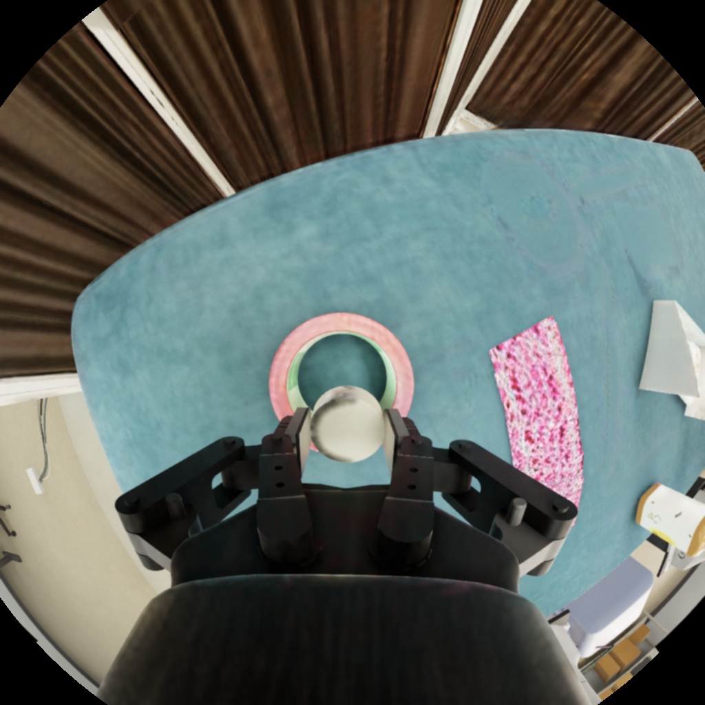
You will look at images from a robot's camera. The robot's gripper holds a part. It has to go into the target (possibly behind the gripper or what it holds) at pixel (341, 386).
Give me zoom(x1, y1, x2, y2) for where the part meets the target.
zoom(170, 240, 450, 520)
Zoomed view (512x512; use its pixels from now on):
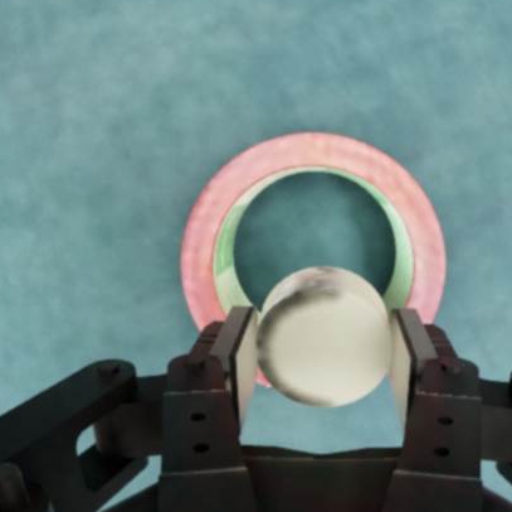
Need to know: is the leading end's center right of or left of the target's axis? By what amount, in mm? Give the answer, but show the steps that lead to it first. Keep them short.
Leading end at (324, 324), target at (312, 268)
Gap along the axis ≈ 27.9 mm
Pushed straight in, it lands at (323, 306)
Its miss has a component of 10.8 px right
Scale that way ≈ 2.71 px/mm
Offset = 10.8 / 2.71 = 4.0 mm
So: right, 4.0 mm
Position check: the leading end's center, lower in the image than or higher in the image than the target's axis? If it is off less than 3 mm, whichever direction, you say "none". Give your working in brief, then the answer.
Leading end at (324, 324), target at (312, 268)
Gap along the axis ≈ 27.9 mm
Pushed straight in, it lands at (323, 306)
Its miss has a component of 37.6 px down in the image
Scale that way ≈ 2.66 px/mm
Offset = 37.6 / 2.66 = 14.1 mm
So: lower
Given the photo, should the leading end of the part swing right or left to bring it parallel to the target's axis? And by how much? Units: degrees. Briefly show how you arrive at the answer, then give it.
Leading end at (324, 324)
10 mm back along its center line: (323, 339)
If it were straight, that would be at (324, 332)
The difference has a component of 0.4 px left
At about 3.31 px/mm, that's 0.4 / 3.31 = 0.1 mm
Its tail end leans asin(0.1 / 10) = 1° that way, so its leading end points right
So: left, 1°
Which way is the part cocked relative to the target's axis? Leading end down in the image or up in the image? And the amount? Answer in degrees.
up, 13°
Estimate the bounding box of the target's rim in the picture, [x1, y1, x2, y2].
[211, 165, 414, 365]
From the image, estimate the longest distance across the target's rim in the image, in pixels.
204 px
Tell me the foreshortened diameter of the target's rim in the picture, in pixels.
200 px
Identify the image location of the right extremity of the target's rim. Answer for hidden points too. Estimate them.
(415, 267)
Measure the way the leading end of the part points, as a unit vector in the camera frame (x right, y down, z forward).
[-0.01, -0.25, 0.97]
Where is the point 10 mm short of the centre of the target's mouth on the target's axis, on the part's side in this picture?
(312, 272)
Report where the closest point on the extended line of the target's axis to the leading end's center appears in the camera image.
(311, 281)
